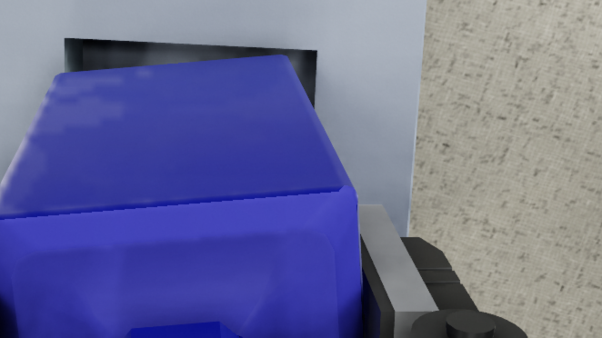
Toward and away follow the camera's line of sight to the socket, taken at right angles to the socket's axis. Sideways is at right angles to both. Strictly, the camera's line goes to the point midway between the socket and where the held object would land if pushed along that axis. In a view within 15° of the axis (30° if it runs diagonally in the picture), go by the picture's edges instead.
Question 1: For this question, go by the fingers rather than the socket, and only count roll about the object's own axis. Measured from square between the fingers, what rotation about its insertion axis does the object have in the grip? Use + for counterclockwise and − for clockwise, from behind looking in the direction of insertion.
4.9°
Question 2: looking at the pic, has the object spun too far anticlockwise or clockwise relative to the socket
anticlockwise
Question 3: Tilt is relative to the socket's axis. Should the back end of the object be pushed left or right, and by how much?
Left, 7.1°
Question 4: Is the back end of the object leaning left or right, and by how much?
Right, 7.1°
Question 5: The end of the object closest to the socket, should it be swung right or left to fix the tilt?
It should be swung right.
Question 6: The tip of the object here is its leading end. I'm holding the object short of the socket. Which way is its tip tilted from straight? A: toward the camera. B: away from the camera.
B
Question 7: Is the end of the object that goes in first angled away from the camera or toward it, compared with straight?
away
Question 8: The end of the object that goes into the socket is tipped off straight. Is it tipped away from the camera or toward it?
away
